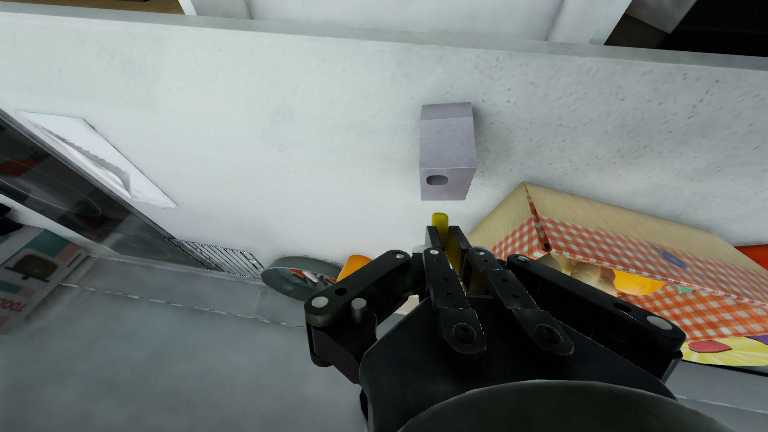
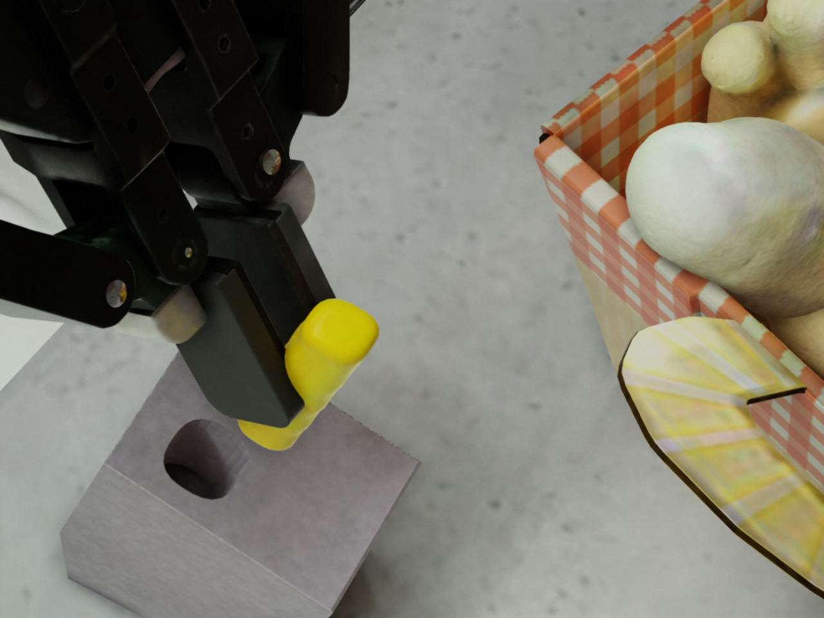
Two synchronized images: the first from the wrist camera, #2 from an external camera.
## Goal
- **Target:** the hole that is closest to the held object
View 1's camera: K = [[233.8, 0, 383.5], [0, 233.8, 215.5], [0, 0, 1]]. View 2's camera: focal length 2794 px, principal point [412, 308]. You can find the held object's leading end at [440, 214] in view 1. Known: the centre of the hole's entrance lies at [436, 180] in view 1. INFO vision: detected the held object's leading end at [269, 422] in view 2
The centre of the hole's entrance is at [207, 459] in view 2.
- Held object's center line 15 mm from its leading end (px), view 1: [439, 233]
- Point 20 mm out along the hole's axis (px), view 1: [437, 204]
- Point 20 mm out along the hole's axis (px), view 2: [231, 425]
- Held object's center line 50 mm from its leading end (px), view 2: [340, 331]
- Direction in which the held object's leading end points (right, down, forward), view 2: [-0.30, 0.37, 0.88]
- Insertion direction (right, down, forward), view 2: [-0.31, 0.38, 0.87]
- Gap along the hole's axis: 25.9 mm
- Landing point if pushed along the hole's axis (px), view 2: [236, 466]
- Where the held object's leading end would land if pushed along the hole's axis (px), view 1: [439, 184]
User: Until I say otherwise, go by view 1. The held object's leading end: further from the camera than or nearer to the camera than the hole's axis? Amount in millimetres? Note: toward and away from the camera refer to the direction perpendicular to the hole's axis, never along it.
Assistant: Further, 5.9 mm
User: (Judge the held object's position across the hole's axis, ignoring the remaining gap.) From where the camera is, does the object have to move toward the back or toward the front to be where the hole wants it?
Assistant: front
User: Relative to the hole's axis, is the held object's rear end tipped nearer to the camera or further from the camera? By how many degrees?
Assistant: 0.0 degrees
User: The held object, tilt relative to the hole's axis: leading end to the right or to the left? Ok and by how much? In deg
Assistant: Right, 1.1 degrees
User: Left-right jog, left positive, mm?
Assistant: 1.9 mm
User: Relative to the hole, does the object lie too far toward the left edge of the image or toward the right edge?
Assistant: It lies too far toward the right edge.
